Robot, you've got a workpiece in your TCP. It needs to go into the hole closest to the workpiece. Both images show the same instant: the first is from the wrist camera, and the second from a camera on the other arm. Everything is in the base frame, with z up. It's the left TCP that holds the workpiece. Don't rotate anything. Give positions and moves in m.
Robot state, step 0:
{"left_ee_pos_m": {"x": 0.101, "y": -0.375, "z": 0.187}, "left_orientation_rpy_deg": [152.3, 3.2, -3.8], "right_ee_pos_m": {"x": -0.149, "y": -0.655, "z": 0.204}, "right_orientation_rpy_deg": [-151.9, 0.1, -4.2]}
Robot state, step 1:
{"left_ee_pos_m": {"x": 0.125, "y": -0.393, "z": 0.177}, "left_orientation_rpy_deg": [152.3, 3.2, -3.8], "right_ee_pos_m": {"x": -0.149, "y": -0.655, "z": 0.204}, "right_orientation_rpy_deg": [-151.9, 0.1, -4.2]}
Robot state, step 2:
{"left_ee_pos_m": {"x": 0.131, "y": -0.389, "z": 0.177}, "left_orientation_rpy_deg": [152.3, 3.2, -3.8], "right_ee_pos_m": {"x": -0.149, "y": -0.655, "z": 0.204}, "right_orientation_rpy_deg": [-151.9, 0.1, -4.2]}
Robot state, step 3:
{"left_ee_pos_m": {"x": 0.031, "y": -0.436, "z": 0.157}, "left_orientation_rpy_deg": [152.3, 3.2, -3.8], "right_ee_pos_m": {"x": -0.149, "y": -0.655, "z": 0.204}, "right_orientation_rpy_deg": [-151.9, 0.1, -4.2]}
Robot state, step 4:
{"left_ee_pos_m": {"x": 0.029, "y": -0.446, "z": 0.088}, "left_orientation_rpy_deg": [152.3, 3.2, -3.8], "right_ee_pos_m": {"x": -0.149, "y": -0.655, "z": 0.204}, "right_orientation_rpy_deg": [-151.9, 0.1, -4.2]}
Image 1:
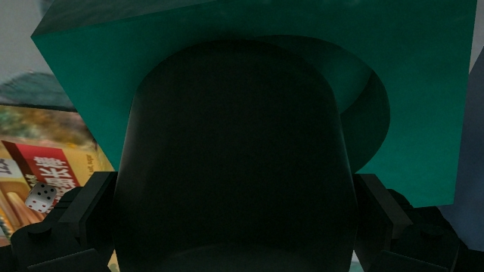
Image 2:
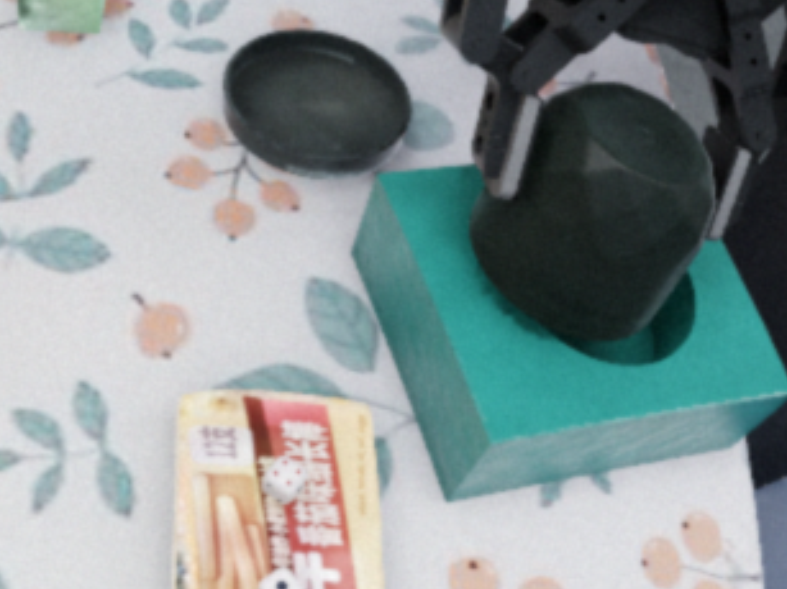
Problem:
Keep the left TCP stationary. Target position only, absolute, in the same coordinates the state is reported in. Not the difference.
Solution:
{"x": 0.029, "y": -0.446, "z": 0.088}
